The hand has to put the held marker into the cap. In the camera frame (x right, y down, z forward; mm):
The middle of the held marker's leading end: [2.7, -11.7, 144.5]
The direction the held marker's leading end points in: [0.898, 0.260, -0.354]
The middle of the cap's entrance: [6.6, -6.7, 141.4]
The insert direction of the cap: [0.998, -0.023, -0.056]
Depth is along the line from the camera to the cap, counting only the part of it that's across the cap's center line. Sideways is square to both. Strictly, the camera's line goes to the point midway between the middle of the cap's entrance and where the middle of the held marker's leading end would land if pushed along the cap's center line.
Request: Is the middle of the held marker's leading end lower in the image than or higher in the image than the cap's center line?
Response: Higher
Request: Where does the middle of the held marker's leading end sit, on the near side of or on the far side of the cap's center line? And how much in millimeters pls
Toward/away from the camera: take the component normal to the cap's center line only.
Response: 3.2 mm to the far side
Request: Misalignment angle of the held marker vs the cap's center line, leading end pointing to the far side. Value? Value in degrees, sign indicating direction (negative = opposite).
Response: -19.4
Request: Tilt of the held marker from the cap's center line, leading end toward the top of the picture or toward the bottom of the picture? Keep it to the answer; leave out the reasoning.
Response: Down
